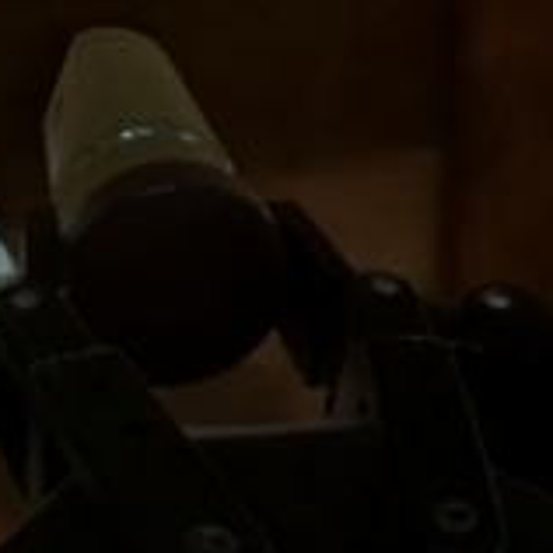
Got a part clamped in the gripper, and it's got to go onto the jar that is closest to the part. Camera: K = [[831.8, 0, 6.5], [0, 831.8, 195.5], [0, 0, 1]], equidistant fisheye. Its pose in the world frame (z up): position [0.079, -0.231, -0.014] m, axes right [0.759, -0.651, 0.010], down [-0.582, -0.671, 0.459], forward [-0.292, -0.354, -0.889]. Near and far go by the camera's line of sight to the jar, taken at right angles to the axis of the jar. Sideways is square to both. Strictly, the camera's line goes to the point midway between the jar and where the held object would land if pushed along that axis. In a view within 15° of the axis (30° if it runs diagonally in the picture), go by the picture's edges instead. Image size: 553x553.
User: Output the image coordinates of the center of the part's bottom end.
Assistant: (166, 262)
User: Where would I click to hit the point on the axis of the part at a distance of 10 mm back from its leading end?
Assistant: (175, 288)
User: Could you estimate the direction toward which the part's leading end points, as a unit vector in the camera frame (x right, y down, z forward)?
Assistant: [0.00, -0.42, 0.91]
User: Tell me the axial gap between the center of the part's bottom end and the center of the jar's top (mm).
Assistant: 9 mm
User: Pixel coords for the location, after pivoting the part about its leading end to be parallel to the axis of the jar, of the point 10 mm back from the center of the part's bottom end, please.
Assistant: (175, 291)
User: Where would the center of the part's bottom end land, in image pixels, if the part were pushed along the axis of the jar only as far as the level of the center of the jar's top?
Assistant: (158, 238)
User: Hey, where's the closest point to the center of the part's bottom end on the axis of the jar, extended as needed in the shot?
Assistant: (167, 266)
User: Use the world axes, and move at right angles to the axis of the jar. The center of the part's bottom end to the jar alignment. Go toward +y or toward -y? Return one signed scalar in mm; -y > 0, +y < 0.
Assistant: 1
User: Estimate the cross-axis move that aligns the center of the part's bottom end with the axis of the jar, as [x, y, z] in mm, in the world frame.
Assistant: [-0.3, -0.8, 0.0]
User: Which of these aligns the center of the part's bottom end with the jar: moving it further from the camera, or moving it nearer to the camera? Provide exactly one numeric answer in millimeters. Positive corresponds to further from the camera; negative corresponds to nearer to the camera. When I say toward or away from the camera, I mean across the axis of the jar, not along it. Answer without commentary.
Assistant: 1
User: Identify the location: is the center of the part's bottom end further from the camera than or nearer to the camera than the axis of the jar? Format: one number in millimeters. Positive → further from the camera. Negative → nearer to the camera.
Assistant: -1
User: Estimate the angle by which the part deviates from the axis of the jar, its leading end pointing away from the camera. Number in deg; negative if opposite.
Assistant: 3
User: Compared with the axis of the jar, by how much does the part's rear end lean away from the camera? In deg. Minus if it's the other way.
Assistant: -3
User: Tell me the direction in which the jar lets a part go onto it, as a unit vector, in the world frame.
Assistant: [0.00, 0.00, -1.00]
